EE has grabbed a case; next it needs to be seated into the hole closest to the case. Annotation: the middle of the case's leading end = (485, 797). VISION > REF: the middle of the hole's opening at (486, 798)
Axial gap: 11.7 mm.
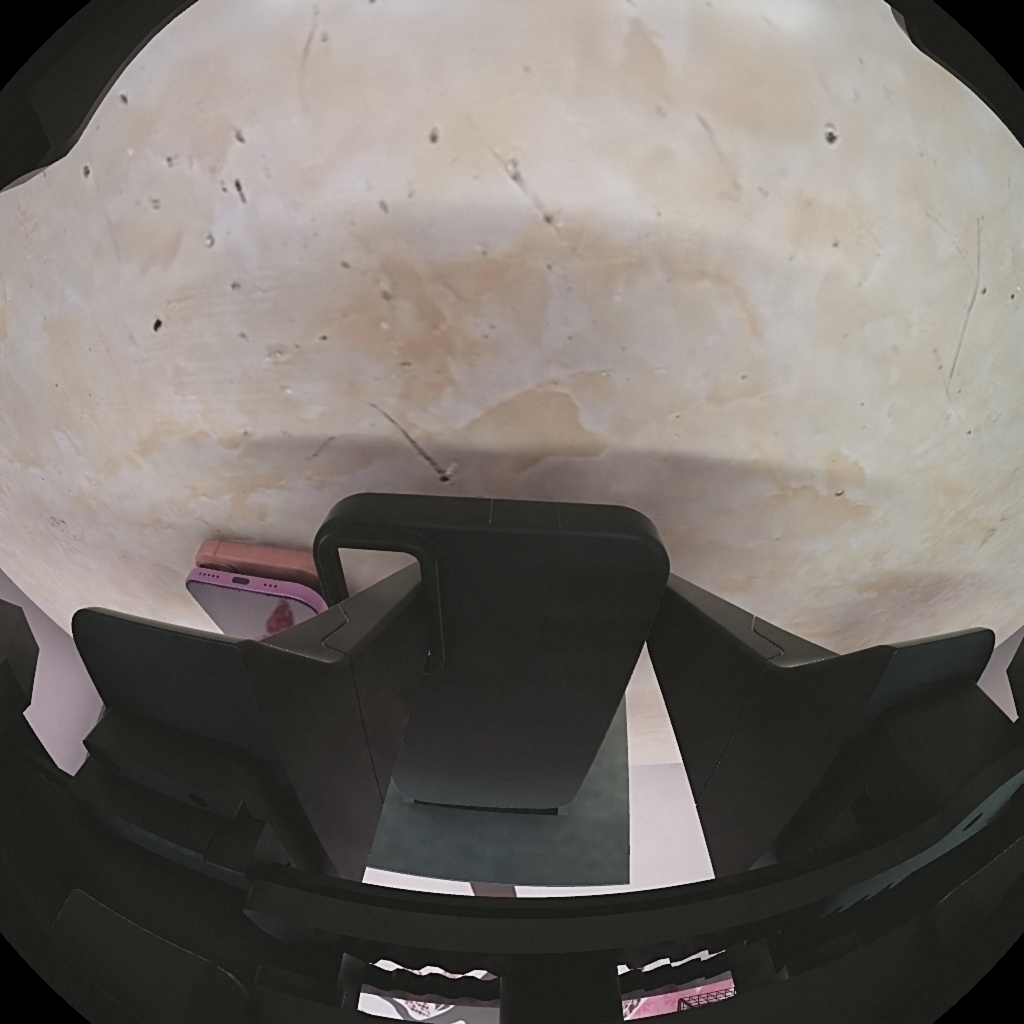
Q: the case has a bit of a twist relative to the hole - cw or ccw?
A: ccw

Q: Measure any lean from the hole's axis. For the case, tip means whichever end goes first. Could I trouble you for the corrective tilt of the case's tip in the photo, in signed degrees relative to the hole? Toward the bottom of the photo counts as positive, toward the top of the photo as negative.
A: -13°

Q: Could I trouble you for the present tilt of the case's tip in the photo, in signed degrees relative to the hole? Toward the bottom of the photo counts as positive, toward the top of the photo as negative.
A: +13°

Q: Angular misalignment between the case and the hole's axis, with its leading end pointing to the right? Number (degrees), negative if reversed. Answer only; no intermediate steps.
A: 0
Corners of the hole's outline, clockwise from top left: (405, 776), (569, 790), (568, 815), (402, 801)
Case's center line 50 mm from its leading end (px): (486, 749)
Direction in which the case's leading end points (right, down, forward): [-0.05, 0.82, 0.56]
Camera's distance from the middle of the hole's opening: 22.2 cm
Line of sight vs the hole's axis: 6°
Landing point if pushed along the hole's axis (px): (485, 799)
